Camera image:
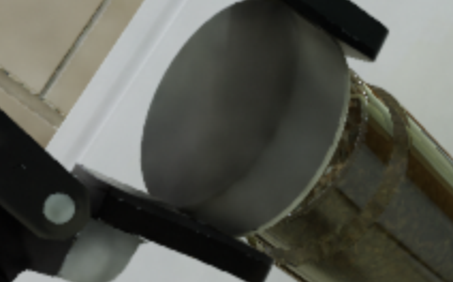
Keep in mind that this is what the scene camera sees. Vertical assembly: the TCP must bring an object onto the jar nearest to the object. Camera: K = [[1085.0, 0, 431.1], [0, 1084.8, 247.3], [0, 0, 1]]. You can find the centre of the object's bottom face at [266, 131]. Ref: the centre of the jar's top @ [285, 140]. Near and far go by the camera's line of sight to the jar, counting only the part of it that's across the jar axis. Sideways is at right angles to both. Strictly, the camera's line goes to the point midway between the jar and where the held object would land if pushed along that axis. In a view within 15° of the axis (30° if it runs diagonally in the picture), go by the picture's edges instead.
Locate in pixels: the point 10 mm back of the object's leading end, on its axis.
[227, 109]

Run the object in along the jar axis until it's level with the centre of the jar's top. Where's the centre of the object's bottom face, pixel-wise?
[283, 145]

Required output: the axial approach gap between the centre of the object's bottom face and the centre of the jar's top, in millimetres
6 mm

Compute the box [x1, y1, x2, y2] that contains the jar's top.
[208, 57, 368, 229]

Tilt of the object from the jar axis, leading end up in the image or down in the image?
Up

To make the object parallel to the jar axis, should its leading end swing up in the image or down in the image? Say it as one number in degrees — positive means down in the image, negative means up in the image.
9

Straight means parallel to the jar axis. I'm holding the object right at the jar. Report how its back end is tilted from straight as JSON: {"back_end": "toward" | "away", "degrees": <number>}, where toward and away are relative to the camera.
{"back_end": "away", "degrees": 5}
